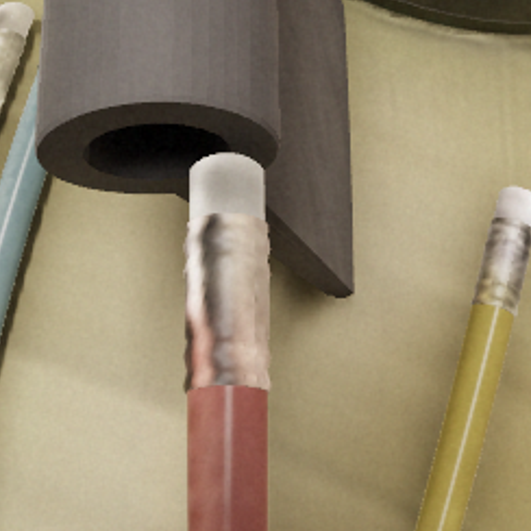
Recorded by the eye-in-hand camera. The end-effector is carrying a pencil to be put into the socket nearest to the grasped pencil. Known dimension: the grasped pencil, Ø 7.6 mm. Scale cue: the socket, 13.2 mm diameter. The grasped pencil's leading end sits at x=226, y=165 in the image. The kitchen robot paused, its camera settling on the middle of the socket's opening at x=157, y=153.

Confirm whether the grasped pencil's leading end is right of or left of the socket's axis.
Right
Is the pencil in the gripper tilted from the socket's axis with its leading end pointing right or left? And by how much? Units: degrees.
0°
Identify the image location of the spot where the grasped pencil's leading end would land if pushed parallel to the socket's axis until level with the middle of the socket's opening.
x=226, y=153
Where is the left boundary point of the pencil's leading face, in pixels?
x=189, y=164
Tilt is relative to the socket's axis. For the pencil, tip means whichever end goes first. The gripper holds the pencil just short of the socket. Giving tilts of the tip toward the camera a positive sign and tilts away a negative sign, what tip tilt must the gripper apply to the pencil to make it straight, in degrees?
+3°
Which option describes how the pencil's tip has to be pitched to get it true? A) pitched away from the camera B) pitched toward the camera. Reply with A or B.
B
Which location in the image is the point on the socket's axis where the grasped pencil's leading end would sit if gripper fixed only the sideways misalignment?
x=157, y=164
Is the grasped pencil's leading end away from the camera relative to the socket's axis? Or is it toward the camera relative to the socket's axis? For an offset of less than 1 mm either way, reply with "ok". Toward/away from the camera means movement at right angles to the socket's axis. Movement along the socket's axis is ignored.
ok
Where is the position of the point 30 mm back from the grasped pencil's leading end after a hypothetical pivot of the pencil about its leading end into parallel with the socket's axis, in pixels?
x=228, y=472
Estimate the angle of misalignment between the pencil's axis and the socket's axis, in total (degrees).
3°
